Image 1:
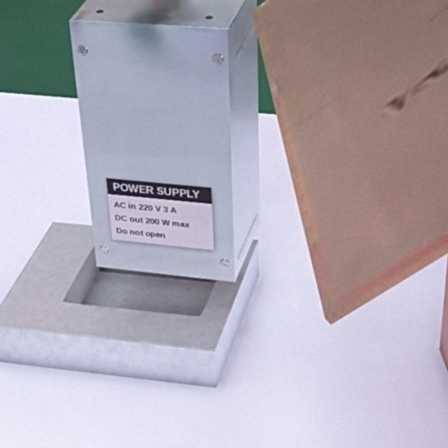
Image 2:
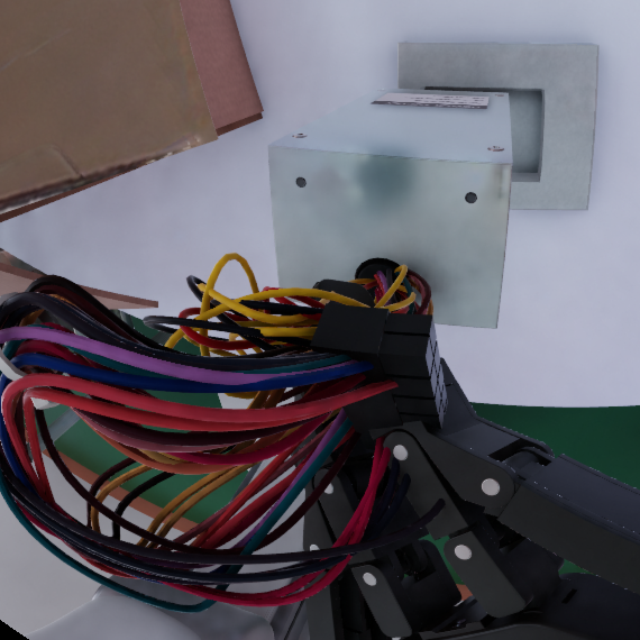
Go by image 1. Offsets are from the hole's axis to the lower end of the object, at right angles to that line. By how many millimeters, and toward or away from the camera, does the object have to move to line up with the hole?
11 mm away from the camera.
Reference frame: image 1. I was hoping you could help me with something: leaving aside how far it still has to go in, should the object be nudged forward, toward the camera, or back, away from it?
back
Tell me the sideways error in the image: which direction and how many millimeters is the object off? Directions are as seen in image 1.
Right, 22 mm
